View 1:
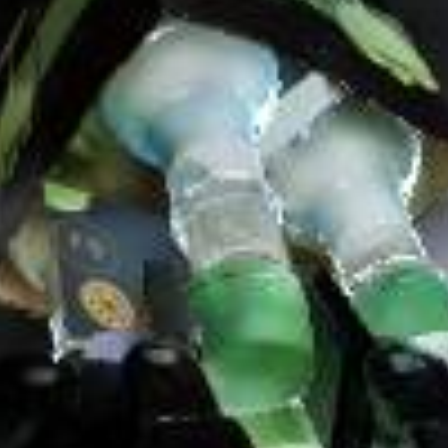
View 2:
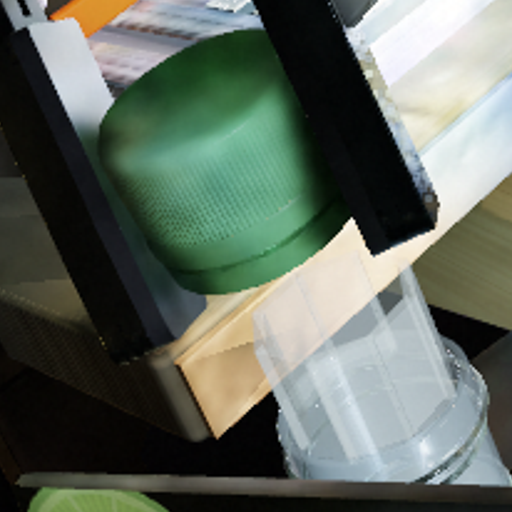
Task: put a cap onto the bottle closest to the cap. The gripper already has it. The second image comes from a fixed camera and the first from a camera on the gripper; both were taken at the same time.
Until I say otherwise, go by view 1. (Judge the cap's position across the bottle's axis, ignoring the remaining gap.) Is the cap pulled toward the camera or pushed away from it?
pulled

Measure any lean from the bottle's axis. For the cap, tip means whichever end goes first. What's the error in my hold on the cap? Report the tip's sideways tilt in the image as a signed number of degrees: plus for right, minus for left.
6°

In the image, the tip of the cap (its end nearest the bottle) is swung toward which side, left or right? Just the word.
right

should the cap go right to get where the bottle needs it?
yes
